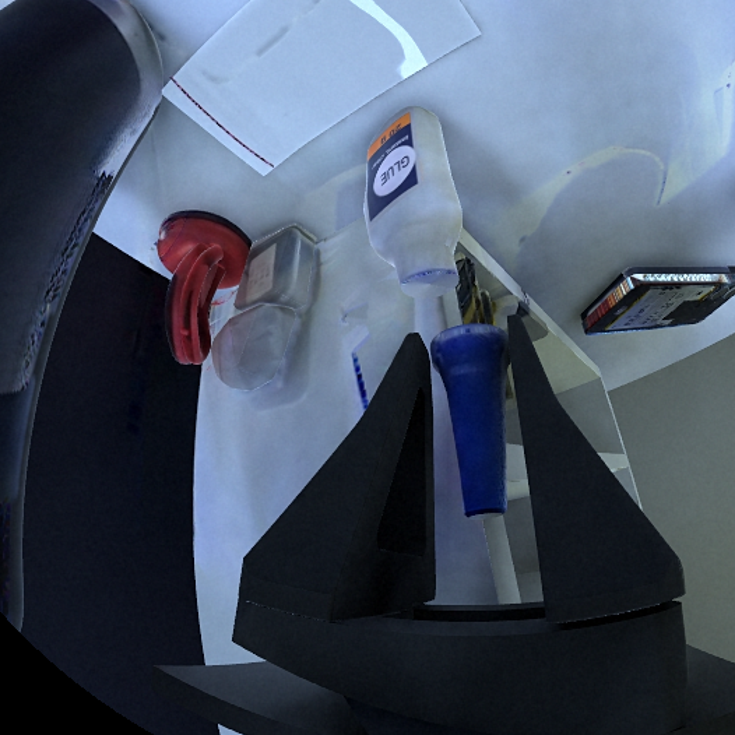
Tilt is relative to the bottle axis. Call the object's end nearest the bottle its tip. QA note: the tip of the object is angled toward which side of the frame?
Right
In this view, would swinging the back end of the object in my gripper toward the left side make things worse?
Yes
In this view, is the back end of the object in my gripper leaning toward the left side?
Yes
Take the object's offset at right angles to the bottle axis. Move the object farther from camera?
No
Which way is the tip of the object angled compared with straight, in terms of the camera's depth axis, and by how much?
Away from the camera, 10°
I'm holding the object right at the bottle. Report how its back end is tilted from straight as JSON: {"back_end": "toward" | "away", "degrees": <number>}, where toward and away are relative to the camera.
{"back_end": "toward", "degrees": 10}
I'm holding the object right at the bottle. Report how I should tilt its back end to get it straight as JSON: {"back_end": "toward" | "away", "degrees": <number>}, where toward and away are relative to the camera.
{"back_end": "away", "degrees": 10}
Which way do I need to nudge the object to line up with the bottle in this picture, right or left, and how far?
Left, 8.6 mm
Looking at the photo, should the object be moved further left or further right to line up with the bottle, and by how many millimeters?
Further left, 8.6 mm
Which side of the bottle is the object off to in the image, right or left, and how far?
Right, 8.6 mm
